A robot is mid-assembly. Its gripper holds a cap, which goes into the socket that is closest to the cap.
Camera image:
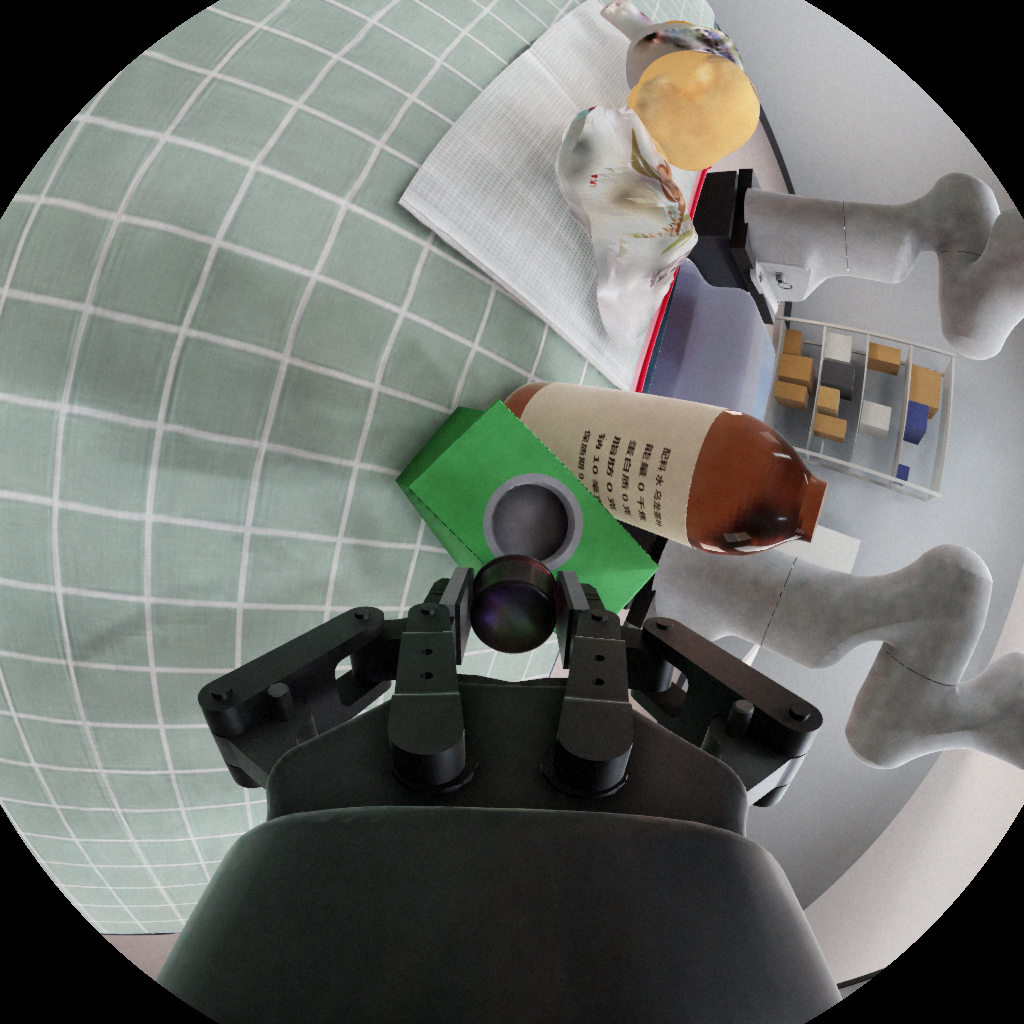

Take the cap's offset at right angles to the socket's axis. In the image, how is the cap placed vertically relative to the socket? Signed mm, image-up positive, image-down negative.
-27.0 mm

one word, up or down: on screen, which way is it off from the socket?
down

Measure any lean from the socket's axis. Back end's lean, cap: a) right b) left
b

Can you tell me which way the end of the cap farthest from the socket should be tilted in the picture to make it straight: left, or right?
Right

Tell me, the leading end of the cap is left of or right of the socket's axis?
Left

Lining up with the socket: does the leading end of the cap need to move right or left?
Right

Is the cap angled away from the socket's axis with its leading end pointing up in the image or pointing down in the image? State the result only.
Up
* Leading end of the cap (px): x=514, y=592
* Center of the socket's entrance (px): x=533, y=523
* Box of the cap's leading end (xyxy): [472, 553, 557, 628]
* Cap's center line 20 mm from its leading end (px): x=512, y=619
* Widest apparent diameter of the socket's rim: 85 px
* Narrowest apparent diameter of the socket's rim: 83 px

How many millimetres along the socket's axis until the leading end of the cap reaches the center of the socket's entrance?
Hard to tell from nearly end-on: probably 4 to 22 mm. A look from the side would settle it.
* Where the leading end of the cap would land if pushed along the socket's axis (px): x=511, y=588
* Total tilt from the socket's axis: 19.7°
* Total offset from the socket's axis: 28.6 mm
